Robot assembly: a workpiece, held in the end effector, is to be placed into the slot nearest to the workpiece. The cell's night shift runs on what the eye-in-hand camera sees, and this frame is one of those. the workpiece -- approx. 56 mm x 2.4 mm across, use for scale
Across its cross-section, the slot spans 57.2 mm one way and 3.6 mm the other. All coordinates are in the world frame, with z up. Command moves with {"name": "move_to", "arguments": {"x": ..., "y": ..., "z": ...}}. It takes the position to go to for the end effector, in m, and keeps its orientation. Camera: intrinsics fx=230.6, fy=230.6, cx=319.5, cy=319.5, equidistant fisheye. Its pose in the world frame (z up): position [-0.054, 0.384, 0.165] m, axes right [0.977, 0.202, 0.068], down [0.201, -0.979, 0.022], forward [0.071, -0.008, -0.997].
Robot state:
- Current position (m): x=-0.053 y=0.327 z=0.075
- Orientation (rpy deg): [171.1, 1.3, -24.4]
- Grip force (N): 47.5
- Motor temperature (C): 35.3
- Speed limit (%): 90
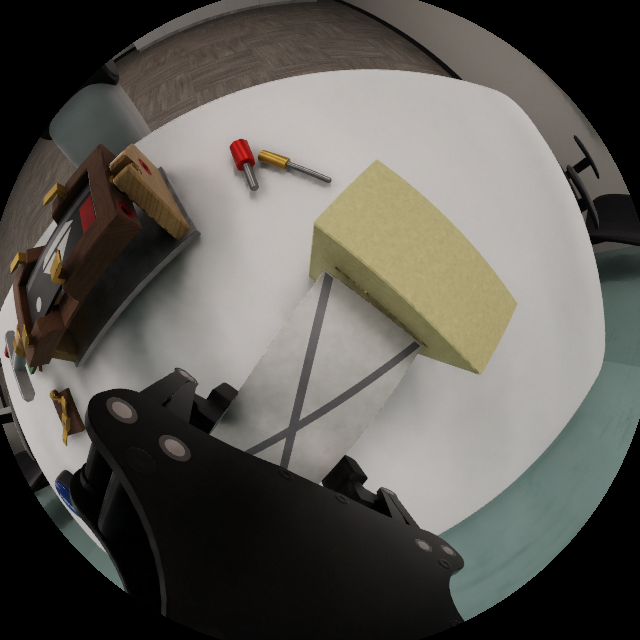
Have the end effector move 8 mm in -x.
{"name": "move_to", "arguments": {"x": -0.061, "y": 0.327, "z": 0.075}}

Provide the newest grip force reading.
47.5 N
